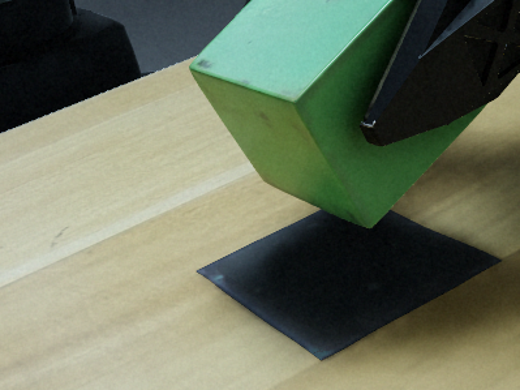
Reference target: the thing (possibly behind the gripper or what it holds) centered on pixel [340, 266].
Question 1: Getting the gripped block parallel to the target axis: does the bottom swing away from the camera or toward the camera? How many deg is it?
15° toward
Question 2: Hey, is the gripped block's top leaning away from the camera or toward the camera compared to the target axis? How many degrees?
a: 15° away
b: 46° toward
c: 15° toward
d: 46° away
c
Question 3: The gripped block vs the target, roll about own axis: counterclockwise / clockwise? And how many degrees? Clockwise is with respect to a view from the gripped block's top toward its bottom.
1° clockwise
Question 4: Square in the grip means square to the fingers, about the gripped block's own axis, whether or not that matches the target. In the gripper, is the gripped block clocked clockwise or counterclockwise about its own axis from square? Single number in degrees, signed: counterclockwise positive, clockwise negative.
-3
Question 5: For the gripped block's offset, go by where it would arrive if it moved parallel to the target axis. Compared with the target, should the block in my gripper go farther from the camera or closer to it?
It should go closer to the camera.
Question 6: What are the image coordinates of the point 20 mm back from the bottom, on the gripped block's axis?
(335, 84)
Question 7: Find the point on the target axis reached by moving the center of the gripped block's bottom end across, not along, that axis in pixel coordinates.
(336, 172)
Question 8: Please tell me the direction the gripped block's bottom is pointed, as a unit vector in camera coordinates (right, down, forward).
[0.56, 0.58, 0.60]
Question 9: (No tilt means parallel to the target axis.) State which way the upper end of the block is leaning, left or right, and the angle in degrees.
Left, 21 degrees
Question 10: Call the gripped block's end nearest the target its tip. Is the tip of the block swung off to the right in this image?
Yes.
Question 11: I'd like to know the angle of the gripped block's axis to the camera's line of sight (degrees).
52
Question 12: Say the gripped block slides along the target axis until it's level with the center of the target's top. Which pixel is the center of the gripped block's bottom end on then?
(371, 238)
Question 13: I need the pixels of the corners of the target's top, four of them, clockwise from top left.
(190, 272), (353, 192), (503, 260), (323, 361)
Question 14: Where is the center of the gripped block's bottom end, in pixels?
(370, 146)
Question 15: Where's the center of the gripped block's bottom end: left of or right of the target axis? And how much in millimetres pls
8 mm right
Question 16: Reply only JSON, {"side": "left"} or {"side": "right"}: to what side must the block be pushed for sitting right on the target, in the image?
{"side": "left"}
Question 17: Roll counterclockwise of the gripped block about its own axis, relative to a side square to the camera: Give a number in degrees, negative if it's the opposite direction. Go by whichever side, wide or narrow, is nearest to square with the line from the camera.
27
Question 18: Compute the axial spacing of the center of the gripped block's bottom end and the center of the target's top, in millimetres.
25
